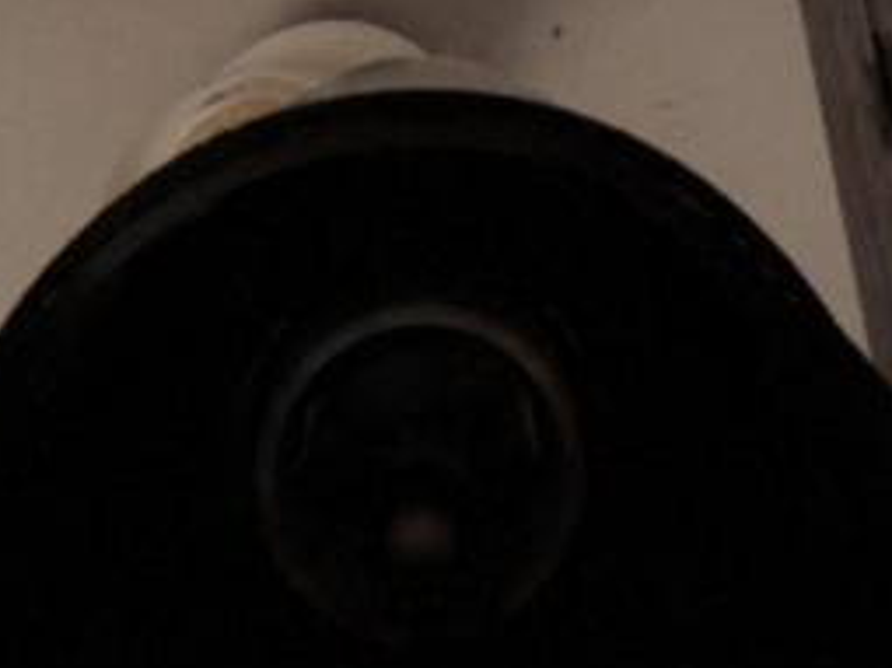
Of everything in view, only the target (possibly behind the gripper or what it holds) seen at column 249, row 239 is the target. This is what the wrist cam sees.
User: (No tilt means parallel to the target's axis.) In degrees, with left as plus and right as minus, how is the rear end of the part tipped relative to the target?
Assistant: -2°
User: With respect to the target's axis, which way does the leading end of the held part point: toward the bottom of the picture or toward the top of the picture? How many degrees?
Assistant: up, 11°
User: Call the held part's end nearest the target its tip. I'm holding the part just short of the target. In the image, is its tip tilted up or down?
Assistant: Up
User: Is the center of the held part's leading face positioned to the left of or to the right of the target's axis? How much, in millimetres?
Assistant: right, 21.9 mm
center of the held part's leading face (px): [420, 249]
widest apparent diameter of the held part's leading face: 395 px
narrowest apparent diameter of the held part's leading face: 381 px
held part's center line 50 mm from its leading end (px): [421, 554]
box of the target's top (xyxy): [91, 77, 406, 417]
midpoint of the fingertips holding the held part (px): [428, 291]
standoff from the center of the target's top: 5.2 mm
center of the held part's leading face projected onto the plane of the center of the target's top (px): [421, 241]
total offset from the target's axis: 21.9 mm
